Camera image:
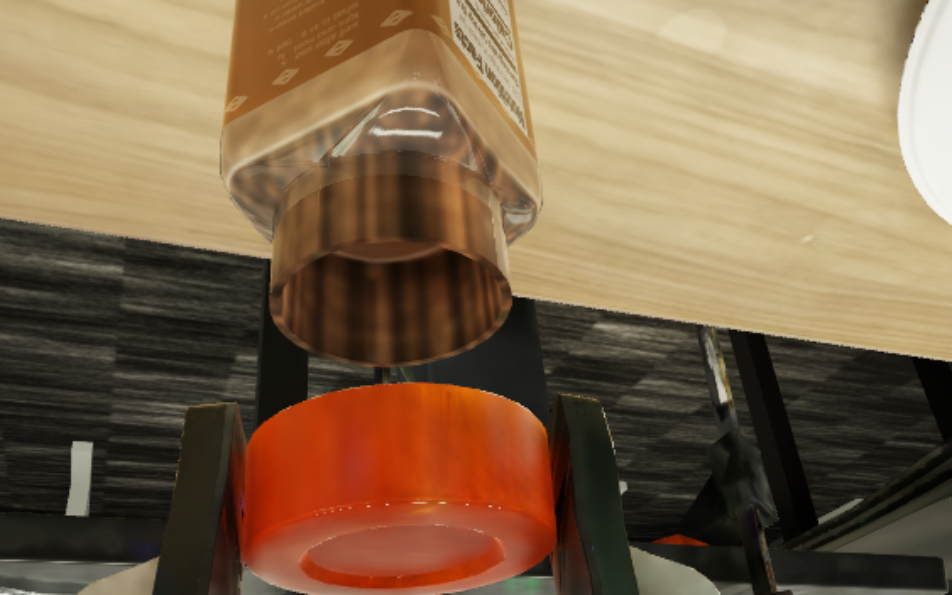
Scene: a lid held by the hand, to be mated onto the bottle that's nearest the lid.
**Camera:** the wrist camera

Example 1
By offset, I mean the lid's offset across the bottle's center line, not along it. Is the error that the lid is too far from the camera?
Yes
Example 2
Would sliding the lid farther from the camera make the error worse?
Yes
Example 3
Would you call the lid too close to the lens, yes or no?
No
